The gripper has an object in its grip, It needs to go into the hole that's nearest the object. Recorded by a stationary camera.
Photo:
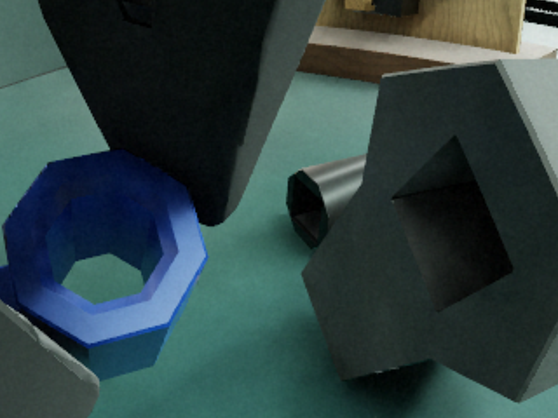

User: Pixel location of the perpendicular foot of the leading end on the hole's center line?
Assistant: [191, 298]

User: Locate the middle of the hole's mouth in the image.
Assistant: [445, 230]

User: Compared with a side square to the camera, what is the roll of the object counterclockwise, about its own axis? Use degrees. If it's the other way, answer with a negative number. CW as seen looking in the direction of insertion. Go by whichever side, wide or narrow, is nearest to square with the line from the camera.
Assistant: 18

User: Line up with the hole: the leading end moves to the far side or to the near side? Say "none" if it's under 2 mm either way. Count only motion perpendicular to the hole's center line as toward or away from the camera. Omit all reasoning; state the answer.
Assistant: Far side

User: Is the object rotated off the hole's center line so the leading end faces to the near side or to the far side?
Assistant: Far side

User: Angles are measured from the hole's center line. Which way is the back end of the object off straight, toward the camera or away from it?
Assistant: Toward the camera, by 2°.

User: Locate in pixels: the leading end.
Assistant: [184, 255]

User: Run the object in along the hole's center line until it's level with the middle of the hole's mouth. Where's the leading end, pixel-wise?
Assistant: [448, 193]
